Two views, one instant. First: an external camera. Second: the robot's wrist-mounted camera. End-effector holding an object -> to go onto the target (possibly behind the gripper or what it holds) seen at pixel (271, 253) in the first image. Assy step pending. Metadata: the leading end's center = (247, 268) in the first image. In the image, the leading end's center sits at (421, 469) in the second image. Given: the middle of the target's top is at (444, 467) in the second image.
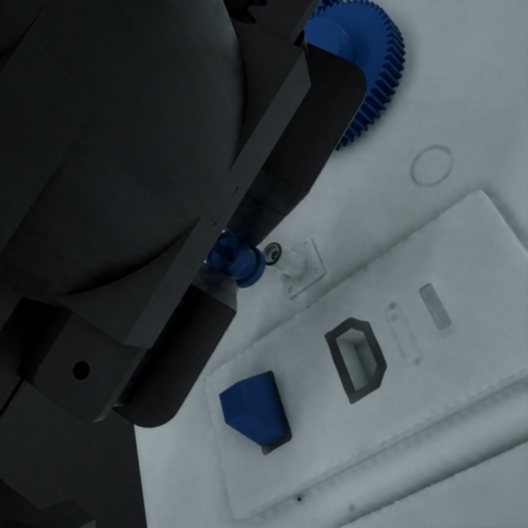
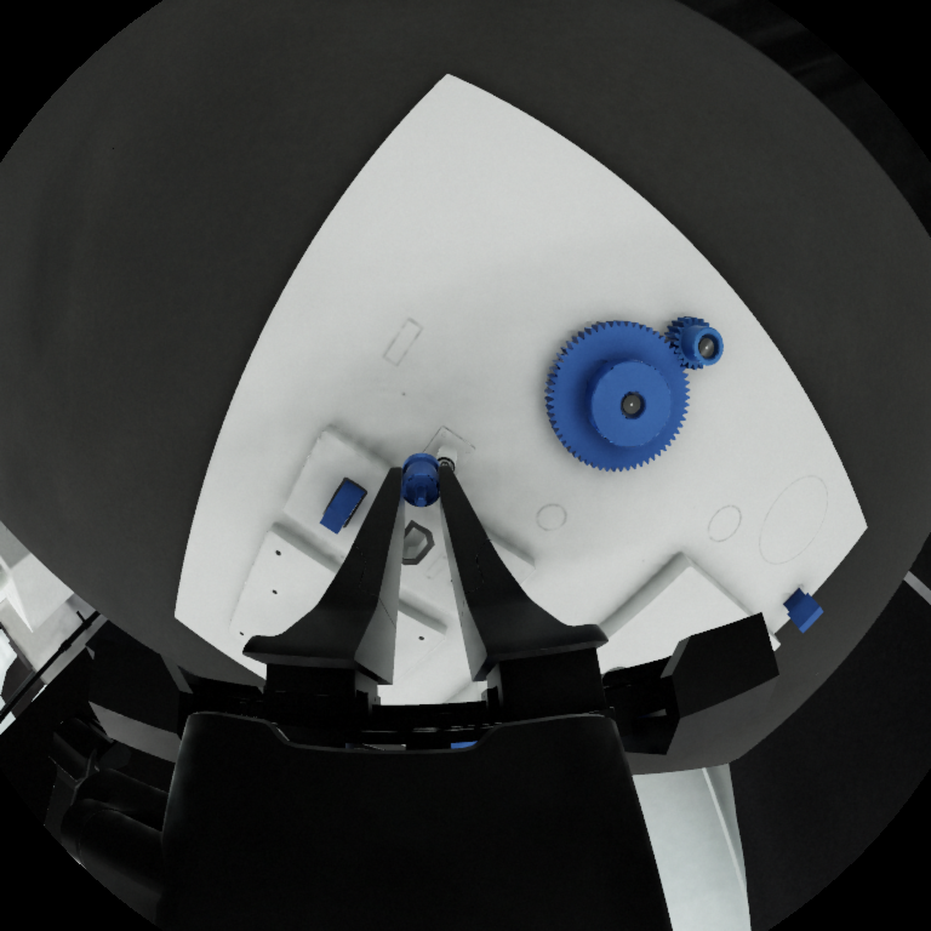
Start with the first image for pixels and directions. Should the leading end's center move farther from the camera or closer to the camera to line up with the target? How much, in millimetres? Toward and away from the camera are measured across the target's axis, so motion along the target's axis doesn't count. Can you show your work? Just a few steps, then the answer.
The first image: leading end at (247, 268), target at (271, 253)
The second image: leading end at (421, 469), target at (444, 467)
Let g be the gap along the axis, d the offset away from the first image's camera, and s the offset downward in the first image
s ≈ 8.0 mm
In the first image it looks 4.8 mm out along the axis: 0.72 g + 0.7 d - 0.02 s = 4.8
In the second image it looks 2.9 mm out along the axis: 0.38 g - 0.89 d + 0.23 s = 2.9
Solving: g = 5.7 mm, d = 1.2 mm
Answer: Closer, 1.2 mm

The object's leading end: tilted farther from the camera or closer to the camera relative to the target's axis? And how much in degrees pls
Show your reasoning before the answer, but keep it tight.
If it were straight, the object would be seen about 47° from end-on
It's seen about 41° from end-on
Its rear end leans 47 - 41 = 6° closer to the camera, so its leading end points farther from the camera
Answer: Farther, 6°
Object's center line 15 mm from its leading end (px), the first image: (222, 250)
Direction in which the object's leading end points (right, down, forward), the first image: [0.51, 0.38, 0.77]
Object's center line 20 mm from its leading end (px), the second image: (420, 498)
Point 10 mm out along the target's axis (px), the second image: (441, 477)
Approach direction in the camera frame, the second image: [0.04, -0.37, 0.93]
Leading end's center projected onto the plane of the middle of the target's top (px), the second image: (423, 464)
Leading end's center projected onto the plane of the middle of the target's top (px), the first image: (258, 273)

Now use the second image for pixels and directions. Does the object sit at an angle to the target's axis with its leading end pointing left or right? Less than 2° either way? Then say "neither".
Left

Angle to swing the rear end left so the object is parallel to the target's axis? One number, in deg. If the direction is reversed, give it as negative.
9

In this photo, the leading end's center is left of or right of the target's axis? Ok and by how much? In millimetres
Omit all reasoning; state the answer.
Left, 8.0 mm

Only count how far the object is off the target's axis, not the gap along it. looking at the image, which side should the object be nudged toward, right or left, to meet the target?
right
